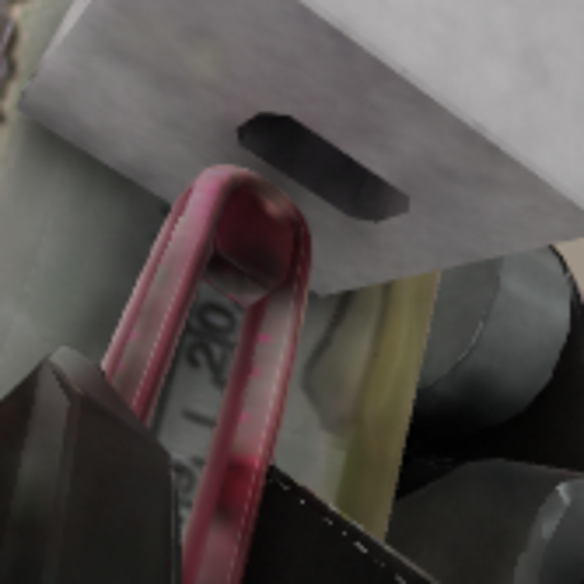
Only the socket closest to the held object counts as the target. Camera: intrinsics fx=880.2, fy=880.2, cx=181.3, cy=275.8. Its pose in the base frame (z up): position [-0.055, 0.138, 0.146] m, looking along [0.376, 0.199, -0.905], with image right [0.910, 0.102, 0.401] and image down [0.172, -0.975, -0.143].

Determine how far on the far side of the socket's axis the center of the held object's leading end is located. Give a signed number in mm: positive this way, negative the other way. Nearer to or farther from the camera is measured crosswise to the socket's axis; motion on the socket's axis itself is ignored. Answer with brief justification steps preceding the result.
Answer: Leading end at (258, 193), socket at (322, 170)
Gap along the axis ≈ 4.0 mm
Pushed straight in, it lands at (269, 167)
Its miss has a component of 18.3 px to the far side
Scale that way ≈ 3.64 px/mm
Offset = 18.3 / 3.64 = 5.0 mm
=> +5.0

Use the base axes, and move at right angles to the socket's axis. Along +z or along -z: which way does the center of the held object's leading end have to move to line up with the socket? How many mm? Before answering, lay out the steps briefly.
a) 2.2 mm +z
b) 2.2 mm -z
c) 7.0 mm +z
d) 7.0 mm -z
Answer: Move right ≈ 6.4 mm, along [0.88, -0.31, 0.37]
Move to the far side ≈ -5.0 mm, along [0.35, -0.12, -0.93]
z: 6.4 × 0.37 + -5.0 × -0.93 = 7.0 mm
=> c

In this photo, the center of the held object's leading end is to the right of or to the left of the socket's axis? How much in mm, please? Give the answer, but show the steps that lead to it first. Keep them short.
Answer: Leading end at (258, 193), socket at (322, 170)
Gap along the axis ≈ 4.0 mm
Pushed straight in, it lands at (269, 167)
Its miss has a component of 49.8 px left
Scale that way ≈ 7.82 px/mm
Offset = 49.8 / 7.82 = 6.4 mm
=> left, 6.4 mm

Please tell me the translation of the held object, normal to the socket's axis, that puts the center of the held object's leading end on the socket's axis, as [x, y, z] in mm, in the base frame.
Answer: [3.8, -1.3, 7.0]

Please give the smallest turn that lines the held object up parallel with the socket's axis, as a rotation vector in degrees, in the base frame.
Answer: [22, -8, 4]

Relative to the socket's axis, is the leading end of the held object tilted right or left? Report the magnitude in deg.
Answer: left, 5°

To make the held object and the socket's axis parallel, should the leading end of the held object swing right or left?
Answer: right

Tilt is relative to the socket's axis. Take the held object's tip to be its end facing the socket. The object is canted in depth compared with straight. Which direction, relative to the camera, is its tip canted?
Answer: Away from the camera

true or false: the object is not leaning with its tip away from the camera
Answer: false

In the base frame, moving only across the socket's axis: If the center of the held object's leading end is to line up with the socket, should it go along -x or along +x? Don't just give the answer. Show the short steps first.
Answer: Move right ≈ 6.4 mm, along [0.88, -0.31, 0.37]
Move to the far side ≈ -5.0 mm, along [0.35, -0.12, -0.93]
x: 6.4 × 0.88 + -5.0 × 0.35 = 3.9 mm
=> +x
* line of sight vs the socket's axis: 62°
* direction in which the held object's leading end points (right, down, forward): [0.26, -0.70, 0.67]
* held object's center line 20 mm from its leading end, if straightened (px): (197, 329)
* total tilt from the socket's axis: 24°
